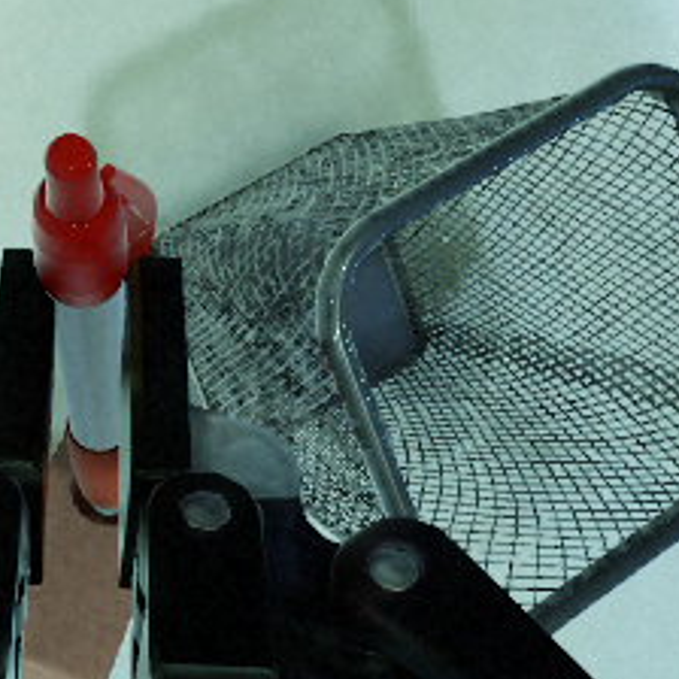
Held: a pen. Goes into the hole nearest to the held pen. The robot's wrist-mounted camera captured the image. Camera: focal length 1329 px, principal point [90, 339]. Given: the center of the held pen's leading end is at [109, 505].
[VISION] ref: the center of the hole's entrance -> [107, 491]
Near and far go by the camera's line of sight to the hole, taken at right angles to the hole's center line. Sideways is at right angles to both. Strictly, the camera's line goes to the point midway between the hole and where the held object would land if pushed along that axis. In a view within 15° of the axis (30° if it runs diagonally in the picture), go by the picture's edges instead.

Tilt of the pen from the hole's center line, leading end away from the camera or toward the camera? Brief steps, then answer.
Leading end at [109, 505]
50 mm back along its center line: [101, 431]
If it were straight, that would be at [165, 385]
The difference has a component of 62.3 px toward the camera
At about 5.16 px/mm, that's 62.3 / 5.16 = 12.1 mm
Its back end leans asin(12.1 / 50) = 14° that way, so its leading end points away from the camera
Answer: Away
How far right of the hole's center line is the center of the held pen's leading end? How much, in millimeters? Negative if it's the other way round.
1.5
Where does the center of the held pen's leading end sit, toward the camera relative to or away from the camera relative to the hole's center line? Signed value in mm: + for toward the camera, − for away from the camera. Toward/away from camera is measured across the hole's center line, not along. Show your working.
Leading end at [109, 505], hole at [107, 491]
Gap along the axis ≈ 1.9 mm
Pushed straight in, it lands at [107, 509]
Its miss has a component of 15.8 px toward the camera
Scale that way ≈ 4.45 px/mm
Offset = 15.8 / 4.45 = 3.6 mm
Answer: 3.6
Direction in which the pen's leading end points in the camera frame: [0.04, 0.36, 0.93]
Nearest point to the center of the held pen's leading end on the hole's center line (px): [108, 487]
